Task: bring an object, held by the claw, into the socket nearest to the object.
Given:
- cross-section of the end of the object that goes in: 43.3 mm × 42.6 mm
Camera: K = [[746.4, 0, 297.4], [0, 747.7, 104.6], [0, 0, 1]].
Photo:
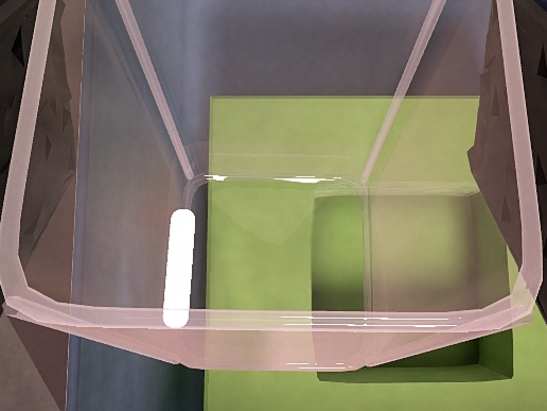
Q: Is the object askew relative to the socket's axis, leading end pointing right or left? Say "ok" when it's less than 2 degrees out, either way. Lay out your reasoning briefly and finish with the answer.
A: Leading end at (275, 267)
50 mm back along its center line: (276, 197)
If it were straight, that would be at (272, 262)
The difference has a component of 2.8 px right
At about 6.81 px/mm, that's 2.8 / 6.81 = 0.4 mm
Its rear end leans asin(0.4 / 50) = 0° that way
Answer: ok

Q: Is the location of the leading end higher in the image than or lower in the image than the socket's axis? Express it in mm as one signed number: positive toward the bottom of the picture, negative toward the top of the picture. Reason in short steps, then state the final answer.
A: Leading end at (275, 267), socket at (410, 279)
Gap along the axis ≈ 10.5 mm
Pushed straight in, it lands at (275, 268)
Its miss has a component of 10.6 px toward the top of the picture
Scale that way ≈ 4.59 px/mm
Offset = 10.6 / 4.59 = 2.3 mm
Answer: -2.3

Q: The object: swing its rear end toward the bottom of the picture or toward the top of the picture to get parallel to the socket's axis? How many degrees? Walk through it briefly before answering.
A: Leading end at (275, 267)
50 mm back along its center line: (276, 197)
If it were straight, that would be at (272, 262)
The difference has a component of 65.9 px toward the top of the picture
At about 6.9 px/mm, that's 65.9 / 6.9 = 9.6 mm
Its rear end leans asin(9.6 / 50) = 11° that way, so its leading end points toward the bottom of the picture
Answer: Down, 11 degrees

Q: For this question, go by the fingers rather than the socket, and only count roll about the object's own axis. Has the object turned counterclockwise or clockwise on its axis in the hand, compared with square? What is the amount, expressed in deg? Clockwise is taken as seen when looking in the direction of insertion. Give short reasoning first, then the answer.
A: Across its leading end, its midline runs from (177, 266) to (372, 269)
Square in the fingers, that would run from (177, 267) to (372, 267)
So it's rolled about 1° clockwise
Answer: Clockwise, 1 degree

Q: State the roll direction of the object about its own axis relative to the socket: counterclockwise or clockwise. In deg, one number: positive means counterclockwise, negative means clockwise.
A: -1

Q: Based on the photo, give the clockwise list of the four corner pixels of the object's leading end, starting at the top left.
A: (184, 172), (369, 176), (375, 372), (169, 369)

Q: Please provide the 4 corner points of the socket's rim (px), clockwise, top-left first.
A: (310, 181), (502, 181), (516, 381), (312, 383)

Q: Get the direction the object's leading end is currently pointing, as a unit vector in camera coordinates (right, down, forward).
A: [-0.03, 0.41, 0.91]
